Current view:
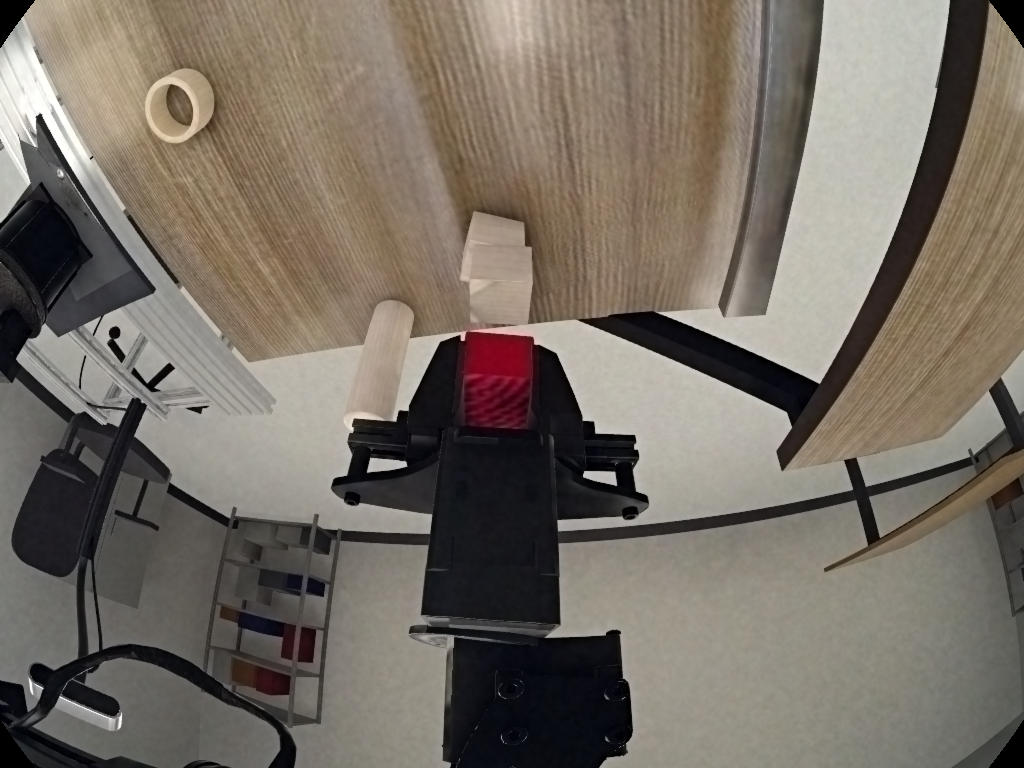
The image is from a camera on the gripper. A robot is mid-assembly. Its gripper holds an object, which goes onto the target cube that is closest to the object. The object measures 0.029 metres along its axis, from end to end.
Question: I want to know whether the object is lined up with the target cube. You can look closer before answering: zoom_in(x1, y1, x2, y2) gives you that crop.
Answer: zoom_in(390, 240, 610, 460)
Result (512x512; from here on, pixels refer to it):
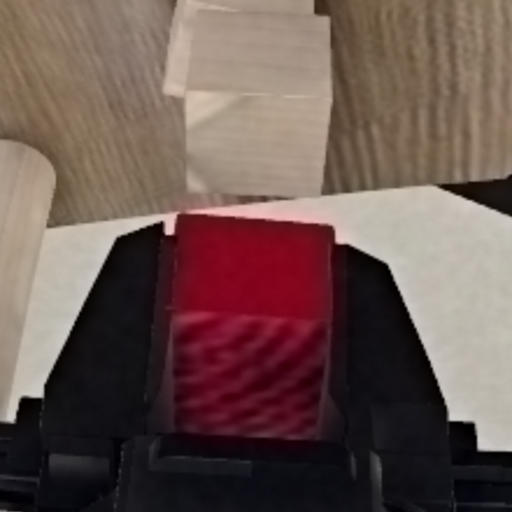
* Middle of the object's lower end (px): (249, 284)
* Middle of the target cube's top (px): (255, 148)
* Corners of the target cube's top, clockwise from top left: (183, 92), (333, 99), (321, 200), (185, 194)
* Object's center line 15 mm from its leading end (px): (247, 332)
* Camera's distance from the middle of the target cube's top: 20.7 cm
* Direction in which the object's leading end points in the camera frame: [-0.01, -0.60, 0.80]
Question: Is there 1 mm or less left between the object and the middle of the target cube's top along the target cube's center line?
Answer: No
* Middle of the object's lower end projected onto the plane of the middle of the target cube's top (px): (256, 148)
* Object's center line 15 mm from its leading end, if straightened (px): (246, 351)
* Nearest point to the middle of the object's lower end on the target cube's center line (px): (249, 285)
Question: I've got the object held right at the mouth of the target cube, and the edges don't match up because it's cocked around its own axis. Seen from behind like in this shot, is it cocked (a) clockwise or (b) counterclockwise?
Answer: a
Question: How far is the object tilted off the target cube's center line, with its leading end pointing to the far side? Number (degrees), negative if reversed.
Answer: +17.7
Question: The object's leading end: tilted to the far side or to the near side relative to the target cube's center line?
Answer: Far side
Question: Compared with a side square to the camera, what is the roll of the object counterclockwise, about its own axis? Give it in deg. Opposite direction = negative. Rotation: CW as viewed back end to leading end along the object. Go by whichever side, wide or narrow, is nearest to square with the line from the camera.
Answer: -2.7
